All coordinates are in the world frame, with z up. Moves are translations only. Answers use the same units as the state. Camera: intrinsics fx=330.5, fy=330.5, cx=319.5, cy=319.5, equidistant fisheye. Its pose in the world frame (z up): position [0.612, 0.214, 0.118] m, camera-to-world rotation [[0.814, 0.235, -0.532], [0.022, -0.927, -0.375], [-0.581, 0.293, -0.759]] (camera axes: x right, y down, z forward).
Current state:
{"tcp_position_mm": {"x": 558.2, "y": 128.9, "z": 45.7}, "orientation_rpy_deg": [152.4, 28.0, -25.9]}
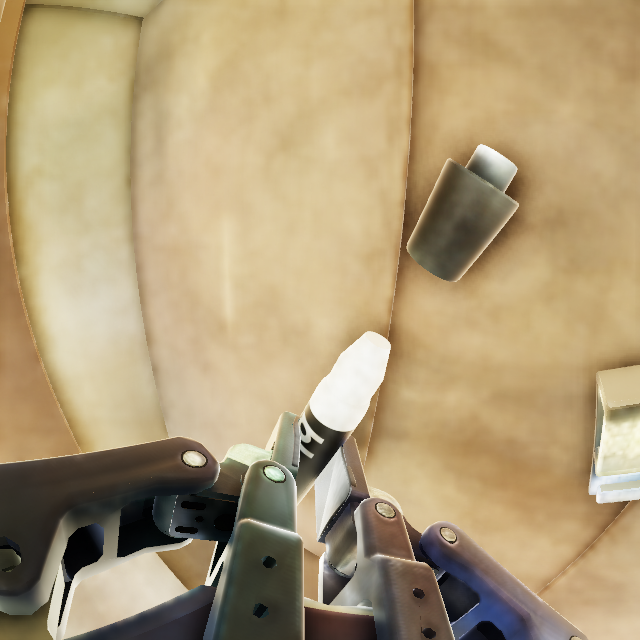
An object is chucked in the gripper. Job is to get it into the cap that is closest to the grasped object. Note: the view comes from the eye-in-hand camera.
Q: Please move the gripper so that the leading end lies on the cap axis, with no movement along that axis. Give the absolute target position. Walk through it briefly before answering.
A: Now at {"x": 558.2, "y": 128.9, "z": 45.7}
Move by {"x": 0.0, "y": 0.0, "z": -1.9}
x: 558.2 + 0.0 = 558.2
y: 128.9 + 0.0 = 128.9
z: 45.7 - 1.9 = 43.8
Answer: {"x": 558.2, "y": 128.9, "z": 43.8}
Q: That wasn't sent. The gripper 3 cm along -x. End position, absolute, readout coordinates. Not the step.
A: {"x": 528.2, "y": 128.9, "z": 45.7}
